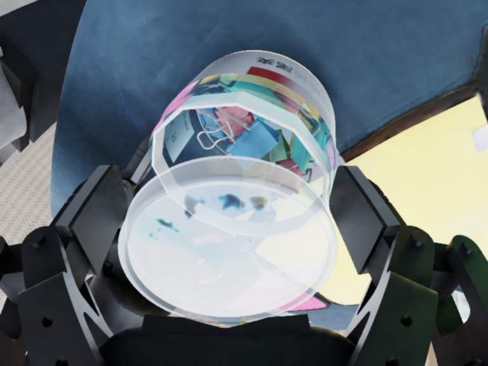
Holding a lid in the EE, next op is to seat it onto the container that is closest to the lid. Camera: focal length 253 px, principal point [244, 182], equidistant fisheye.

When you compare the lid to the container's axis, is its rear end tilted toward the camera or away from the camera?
Toward
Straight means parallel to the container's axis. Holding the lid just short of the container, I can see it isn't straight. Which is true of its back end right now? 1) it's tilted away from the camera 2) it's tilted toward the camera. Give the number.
2
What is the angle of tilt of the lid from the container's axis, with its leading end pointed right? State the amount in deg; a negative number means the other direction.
-13
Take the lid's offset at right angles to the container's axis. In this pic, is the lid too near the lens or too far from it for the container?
Too far
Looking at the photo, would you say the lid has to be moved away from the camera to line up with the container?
No
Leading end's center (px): [228, 252]
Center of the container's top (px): [233, 185]
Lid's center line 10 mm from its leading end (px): [228, 267]
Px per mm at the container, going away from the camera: 1.3
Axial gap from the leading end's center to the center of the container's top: 29.1 mm
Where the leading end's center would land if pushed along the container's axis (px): [243, 206]
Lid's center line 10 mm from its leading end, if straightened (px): [221, 270]
